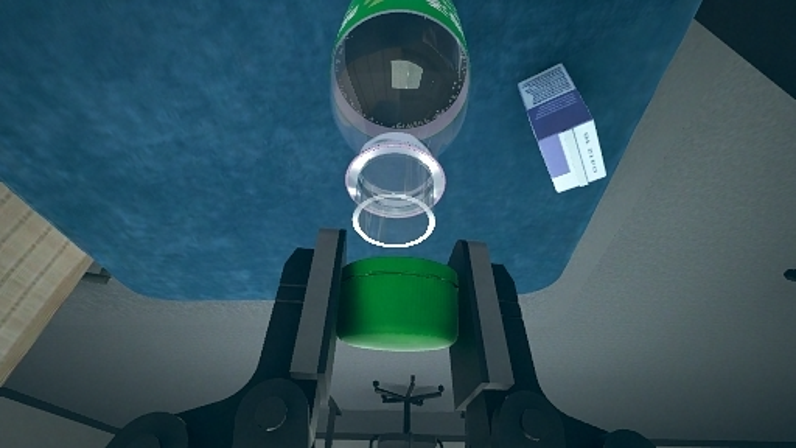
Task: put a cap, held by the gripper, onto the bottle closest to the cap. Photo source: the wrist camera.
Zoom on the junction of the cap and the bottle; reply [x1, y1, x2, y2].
[270, 100, 540, 370]
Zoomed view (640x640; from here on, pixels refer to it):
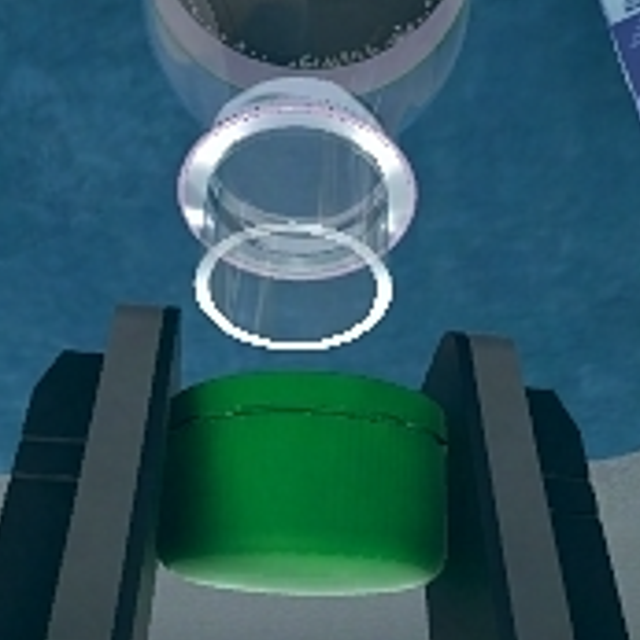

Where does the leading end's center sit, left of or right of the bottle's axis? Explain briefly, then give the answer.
Leading end at (305, 418), bottle at (292, 291)
Gap along the axis ≈ 19.9 mm
Pushed straight on, it lands at (309, 283)
Its miss has a component of 16.1 px right
Scale that way ≈ 7.91 px/mm
Offset = 16.1 / 7.91 = 2.0 mm
Final answer: right

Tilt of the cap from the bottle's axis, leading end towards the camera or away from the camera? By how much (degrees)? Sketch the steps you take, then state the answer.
If it were straight, the cap would be seen about 58° from end-on
It's seen about 73° from end-on
Its back end leans 73 - 58 = 15° away from the camera, so its leading end points towards the camera
Final answer: towards, 15°

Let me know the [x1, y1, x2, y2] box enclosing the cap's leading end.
[167, 370, 444, 454]

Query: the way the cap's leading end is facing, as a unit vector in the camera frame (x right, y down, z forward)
[0.03, -0.90, 0.43]

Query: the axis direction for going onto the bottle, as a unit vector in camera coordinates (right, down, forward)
[0.03, -0.76, 0.65]

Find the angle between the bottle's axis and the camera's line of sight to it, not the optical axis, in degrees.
49°
